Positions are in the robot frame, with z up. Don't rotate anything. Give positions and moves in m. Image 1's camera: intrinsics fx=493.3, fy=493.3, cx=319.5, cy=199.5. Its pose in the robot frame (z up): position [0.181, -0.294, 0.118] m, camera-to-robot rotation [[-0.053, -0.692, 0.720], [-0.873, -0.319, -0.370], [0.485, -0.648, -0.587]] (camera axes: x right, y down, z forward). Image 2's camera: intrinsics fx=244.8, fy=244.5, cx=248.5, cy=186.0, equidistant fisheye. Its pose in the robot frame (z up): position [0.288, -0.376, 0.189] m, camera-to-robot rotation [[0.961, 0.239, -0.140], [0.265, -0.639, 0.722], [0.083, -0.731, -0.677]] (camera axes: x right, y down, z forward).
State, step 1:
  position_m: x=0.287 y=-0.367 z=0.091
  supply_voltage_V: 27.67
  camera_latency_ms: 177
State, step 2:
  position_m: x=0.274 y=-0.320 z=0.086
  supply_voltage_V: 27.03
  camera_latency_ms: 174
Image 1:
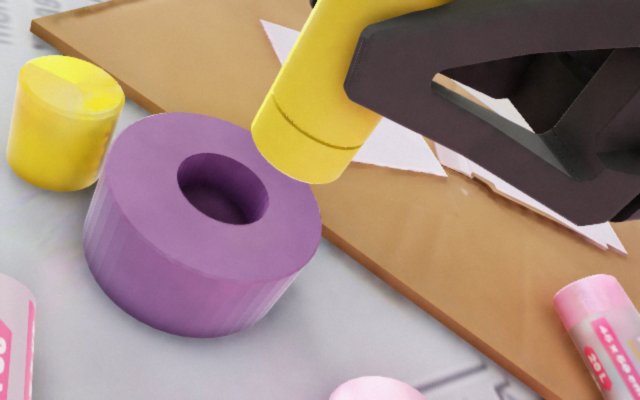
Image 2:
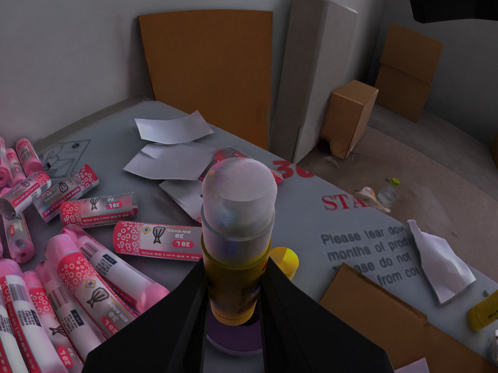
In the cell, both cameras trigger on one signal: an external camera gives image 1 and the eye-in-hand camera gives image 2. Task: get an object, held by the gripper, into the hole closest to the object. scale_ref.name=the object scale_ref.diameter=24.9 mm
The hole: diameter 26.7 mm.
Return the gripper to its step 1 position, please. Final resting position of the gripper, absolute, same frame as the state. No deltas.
x=0.287 y=-0.367 z=0.091
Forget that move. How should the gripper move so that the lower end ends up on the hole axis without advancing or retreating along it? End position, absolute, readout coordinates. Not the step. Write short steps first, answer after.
Now at x=0.274 y=-0.320 z=0.086
Move by x=0.006 y=0.010 z=0.000
x: 0.274 + 0.006 = 0.280
y: -0.320 + 0.010 = -0.310
z: 0.086 + 0.000 = 0.086
So: x=0.280 y=-0.310 z=0.086
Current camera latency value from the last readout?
174 ms
